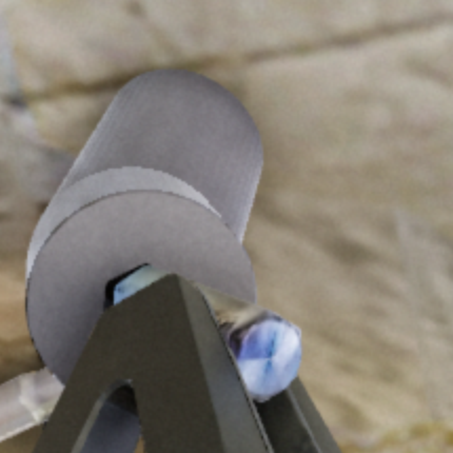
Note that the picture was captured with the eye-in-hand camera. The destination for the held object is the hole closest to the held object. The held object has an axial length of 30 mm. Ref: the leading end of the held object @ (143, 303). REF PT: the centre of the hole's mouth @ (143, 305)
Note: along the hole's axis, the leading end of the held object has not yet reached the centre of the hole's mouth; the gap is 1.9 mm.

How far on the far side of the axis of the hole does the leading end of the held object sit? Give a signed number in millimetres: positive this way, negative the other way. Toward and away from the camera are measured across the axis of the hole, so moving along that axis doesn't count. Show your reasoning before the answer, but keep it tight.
Leading end at (143, 303), hole at (143, 305)
Gap along the axis ≈ 1.9 mm
Pushed straight in, it lands at (142, 299)
Its miss has a component of 6.2 px closer to the camera
Scale that way ≈ 6.81 px/mm
Offset = 6.2 / 6.81 = 0.9 mm
Answer: -0.9
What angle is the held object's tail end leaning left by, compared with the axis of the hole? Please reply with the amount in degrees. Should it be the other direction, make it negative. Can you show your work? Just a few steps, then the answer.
Leading end at (143, 303)
20 mm back along its center line: (222, 337)
If it were straight, that would be at (159, 348)
The difference has a component of 63.9 px right
At about 8.22 px/mm, that's 63.9 / 8.22 = 7.8 mm
Its tail end leans asin(7.8 / 20) = 23° that way, so its leading end points left
Answer: -23
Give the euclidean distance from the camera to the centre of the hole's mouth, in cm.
14.7 cm
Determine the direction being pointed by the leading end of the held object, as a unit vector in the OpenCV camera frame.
[-0.53, -0.21, 0.82]
